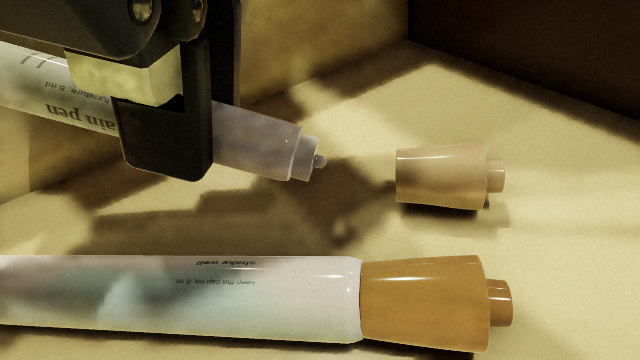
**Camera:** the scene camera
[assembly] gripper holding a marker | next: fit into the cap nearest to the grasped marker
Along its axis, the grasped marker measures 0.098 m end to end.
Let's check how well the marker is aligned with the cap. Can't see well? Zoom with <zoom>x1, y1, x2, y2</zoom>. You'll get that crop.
<zoom>190, 40, 420, 270</zoom>
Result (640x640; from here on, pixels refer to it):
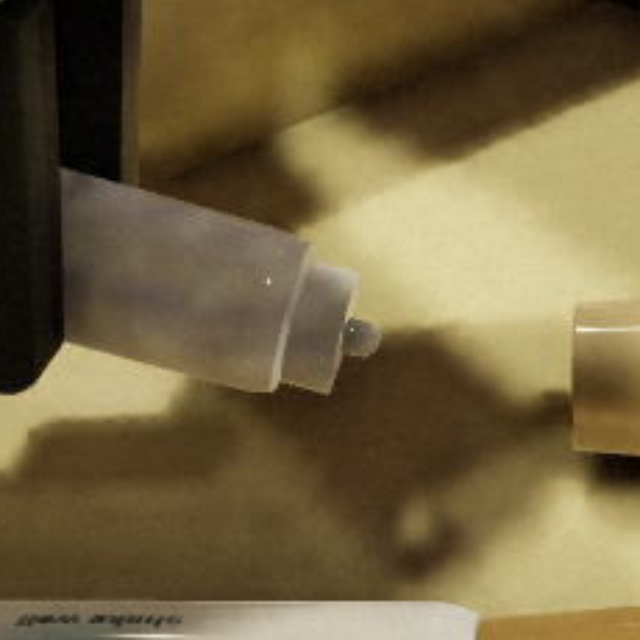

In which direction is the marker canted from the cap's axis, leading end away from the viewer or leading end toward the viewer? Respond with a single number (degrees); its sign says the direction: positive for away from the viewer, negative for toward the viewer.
12

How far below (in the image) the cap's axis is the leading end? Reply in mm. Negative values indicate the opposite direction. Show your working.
Leading end at [379, 343], cap at [575, 376]
Gap along the axis ≈ 18.8 mm
Pushed straight in, it lands at [572, 343]
Its miss has a component of 33.1 px toward the top of the picture
Scale that way ≈ 10.34 px/mm
Offset = 33.1 / 10.34 = 3.2 mm
So: -3.2
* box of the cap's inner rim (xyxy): [571, 311, 578, 442]
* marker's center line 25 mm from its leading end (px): [136, 276]
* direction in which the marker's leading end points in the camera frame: [0.96, 0.27, -0.03]
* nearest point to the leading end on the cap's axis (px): [389, 375]
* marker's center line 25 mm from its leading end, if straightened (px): [145, 343]
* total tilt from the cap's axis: 19°
